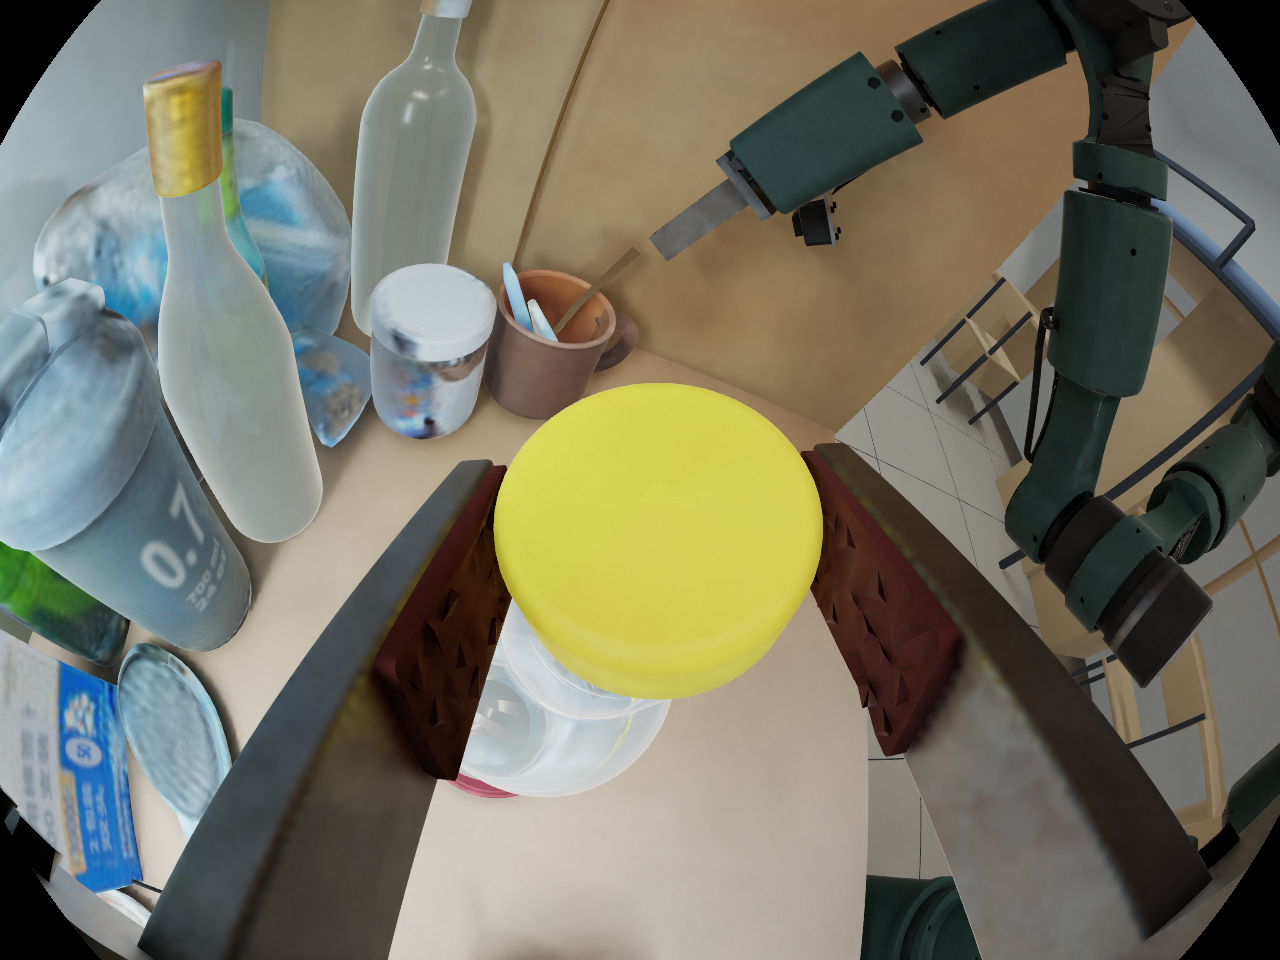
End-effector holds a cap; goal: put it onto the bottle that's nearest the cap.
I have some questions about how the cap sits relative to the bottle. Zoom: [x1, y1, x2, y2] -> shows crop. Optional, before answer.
[360, 410, 780, 830]
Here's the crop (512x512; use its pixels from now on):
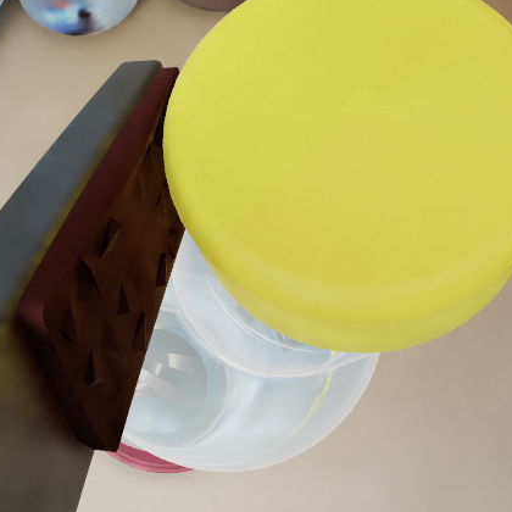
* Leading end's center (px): (363, 183)
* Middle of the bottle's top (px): (315, 236)
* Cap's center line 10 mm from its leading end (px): (363, 142)
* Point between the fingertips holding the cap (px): (361, 120)
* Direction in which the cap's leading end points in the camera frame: [0.03, 0.56, 0.83]
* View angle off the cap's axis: 25°
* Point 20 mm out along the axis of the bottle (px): (375, 179)
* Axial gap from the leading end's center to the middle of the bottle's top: 17 mm
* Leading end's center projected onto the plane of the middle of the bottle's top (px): (313, 231)

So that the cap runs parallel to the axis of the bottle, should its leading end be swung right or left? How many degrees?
24° left

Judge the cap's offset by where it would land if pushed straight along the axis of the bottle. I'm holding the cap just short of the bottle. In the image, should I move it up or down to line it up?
down

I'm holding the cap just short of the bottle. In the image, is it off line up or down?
up
